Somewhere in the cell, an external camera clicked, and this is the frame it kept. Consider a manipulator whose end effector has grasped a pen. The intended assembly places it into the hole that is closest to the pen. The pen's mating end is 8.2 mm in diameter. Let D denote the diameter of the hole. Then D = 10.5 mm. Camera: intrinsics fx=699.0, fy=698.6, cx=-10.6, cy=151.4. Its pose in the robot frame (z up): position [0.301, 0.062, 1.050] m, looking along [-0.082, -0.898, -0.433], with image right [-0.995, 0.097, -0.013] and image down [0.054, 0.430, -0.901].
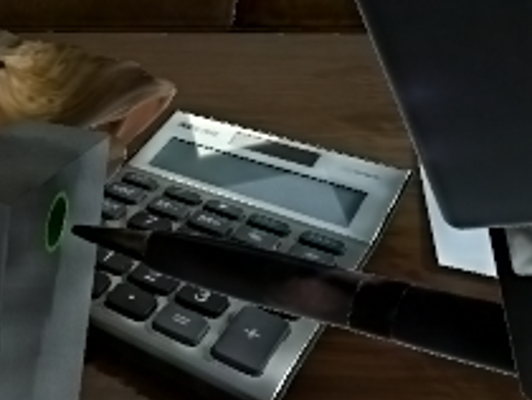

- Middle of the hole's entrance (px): (56,221)
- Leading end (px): (71,228)
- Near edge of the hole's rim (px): (49,219)
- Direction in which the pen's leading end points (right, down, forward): [-0.86, -0.18, 0.48]
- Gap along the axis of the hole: 2.1 mm
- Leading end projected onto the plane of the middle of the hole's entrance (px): (62,226)
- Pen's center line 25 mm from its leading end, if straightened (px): (194,257)

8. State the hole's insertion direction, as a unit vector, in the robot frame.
[0.85, -0.52, 0.00]

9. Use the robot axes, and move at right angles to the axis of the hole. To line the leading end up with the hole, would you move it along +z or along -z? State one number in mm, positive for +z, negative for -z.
3.2

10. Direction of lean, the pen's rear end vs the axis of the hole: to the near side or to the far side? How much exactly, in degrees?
5.3° to the near side

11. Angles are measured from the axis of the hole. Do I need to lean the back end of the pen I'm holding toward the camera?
No.

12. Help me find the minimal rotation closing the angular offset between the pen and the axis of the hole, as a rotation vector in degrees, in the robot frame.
[-1, -2, 5]

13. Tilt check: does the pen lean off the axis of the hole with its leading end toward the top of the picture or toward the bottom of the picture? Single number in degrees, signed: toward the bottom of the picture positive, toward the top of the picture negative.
-1.1
